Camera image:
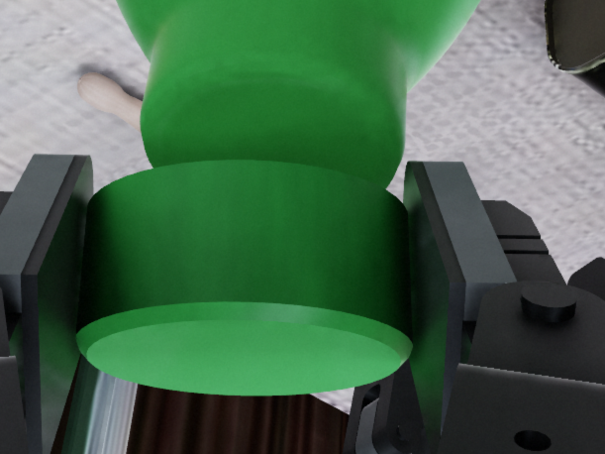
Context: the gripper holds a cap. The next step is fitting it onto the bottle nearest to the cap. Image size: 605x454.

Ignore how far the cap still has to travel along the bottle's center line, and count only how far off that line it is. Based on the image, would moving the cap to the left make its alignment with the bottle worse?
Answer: Yes
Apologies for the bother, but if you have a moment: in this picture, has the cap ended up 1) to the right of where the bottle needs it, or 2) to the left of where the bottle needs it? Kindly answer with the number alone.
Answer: 2
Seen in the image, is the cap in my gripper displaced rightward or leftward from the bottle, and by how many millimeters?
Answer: Leftward, 2 mm
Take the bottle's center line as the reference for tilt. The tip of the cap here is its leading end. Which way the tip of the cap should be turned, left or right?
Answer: It should be turned to the right.
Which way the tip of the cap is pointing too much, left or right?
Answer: It points too much to the left.
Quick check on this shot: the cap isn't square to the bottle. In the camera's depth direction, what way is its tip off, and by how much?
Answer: Toward the camera, 14°
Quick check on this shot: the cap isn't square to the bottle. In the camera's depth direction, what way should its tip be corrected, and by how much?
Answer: Away from the camera, 14°
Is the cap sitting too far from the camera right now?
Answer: Yes
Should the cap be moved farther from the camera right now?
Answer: No
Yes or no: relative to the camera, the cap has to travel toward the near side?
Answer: Yes
